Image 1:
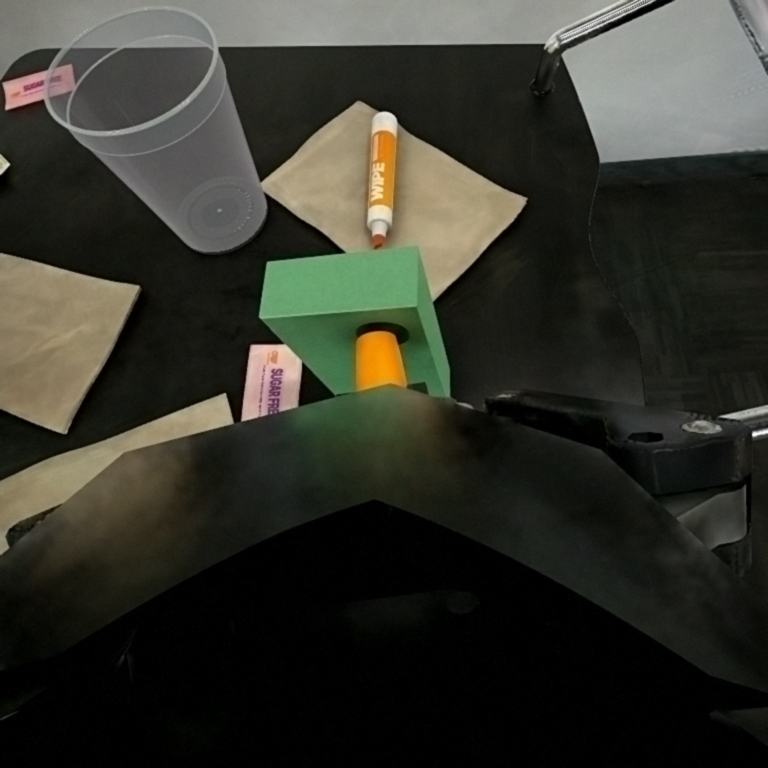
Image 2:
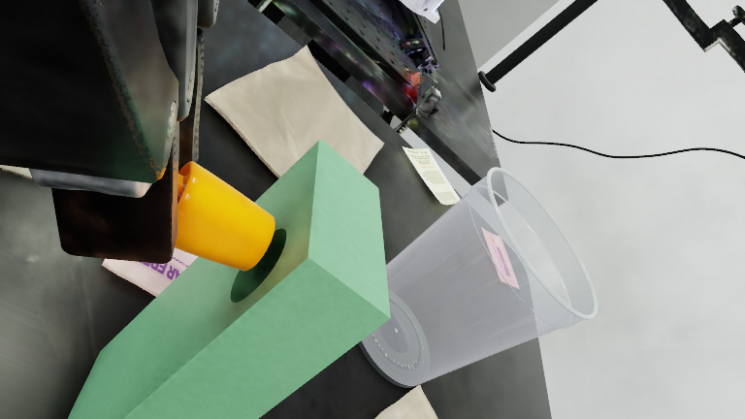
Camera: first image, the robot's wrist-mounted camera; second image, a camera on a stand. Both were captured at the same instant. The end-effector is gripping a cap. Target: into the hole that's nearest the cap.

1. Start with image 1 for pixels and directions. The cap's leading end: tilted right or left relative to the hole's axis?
left
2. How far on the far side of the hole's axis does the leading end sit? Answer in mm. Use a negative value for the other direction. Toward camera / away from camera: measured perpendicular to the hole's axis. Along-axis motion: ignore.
-3.3
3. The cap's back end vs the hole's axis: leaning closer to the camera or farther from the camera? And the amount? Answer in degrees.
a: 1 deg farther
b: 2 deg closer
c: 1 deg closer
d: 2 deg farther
d
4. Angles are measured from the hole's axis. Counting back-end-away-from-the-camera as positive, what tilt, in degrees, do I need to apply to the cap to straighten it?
-2 degrees
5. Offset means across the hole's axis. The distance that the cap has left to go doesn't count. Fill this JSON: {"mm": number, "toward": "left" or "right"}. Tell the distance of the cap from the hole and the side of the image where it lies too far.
{"mm": 2.5, "toward": "left"}
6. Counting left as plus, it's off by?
2.5 mm
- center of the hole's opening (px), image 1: (382, 334)
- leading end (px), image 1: (376, 338)
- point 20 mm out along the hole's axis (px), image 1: (380, 383)
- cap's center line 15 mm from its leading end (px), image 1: (380, 376)
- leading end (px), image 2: (258, 243)
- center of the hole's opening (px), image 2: (258, 264)
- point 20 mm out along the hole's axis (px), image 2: (190, 216)
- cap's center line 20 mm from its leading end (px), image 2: (183, 205)
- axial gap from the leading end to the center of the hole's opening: 3.4 mm
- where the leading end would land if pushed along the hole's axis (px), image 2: (269, 251)
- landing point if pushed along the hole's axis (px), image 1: (376, 330)
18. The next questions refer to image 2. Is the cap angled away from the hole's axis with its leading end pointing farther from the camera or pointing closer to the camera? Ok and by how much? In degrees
farther, 4 deg
